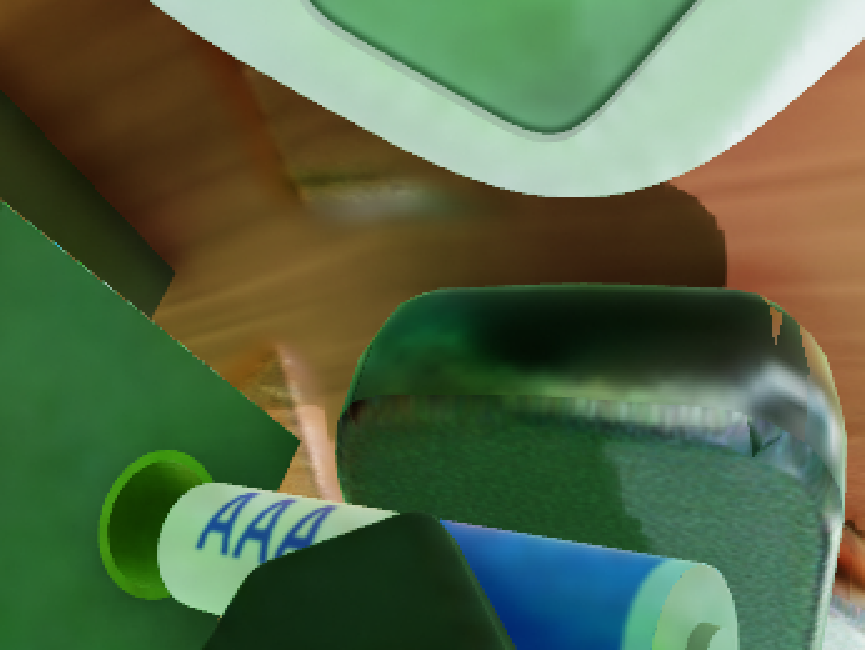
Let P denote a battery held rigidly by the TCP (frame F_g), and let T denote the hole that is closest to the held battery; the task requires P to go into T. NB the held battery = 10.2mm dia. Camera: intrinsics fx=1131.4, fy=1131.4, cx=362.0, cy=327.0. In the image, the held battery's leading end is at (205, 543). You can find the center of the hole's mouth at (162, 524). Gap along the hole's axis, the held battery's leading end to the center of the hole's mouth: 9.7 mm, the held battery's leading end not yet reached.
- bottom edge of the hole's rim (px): (146, 588)
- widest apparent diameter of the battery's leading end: 126 px
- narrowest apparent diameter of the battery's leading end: 94 px
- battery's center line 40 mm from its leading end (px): (633, 641)
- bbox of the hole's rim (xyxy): [108, 460, 212, 588]
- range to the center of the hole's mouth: 10.6 cm
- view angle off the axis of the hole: 37 degrees
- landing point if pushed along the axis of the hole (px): (137, 528)
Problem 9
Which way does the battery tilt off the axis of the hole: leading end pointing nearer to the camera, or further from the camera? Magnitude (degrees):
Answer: 0 degrees
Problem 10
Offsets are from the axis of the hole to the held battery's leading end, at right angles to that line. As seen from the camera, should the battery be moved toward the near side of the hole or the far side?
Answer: far
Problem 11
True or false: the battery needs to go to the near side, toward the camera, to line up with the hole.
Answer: False
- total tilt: 0 degrees
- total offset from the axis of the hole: 2.8 mm
